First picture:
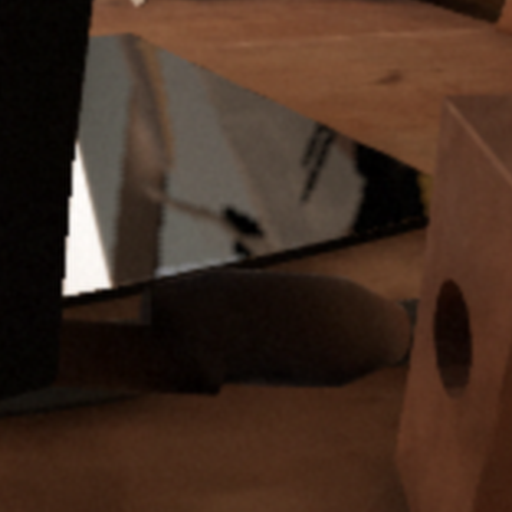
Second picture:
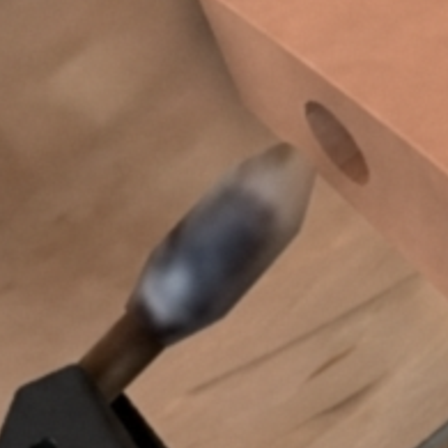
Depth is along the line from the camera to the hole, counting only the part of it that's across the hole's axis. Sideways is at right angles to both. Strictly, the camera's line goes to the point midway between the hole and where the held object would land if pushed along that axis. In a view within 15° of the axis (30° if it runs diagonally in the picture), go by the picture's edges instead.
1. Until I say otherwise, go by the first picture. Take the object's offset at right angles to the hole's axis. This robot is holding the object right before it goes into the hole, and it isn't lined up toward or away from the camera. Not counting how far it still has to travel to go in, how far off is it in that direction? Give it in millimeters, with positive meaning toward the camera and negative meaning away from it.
-2.7 mm
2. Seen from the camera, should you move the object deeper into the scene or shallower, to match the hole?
Shallower
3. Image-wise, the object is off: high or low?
High
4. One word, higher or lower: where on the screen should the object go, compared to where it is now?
lower
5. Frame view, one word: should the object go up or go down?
down
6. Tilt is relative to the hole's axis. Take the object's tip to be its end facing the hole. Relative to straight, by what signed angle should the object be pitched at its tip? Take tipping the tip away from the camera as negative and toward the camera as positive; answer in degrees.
+13°
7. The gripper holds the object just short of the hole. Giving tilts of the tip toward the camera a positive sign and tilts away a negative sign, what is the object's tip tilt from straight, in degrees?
-13°
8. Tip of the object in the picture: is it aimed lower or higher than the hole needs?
lower
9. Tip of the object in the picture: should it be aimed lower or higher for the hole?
higher
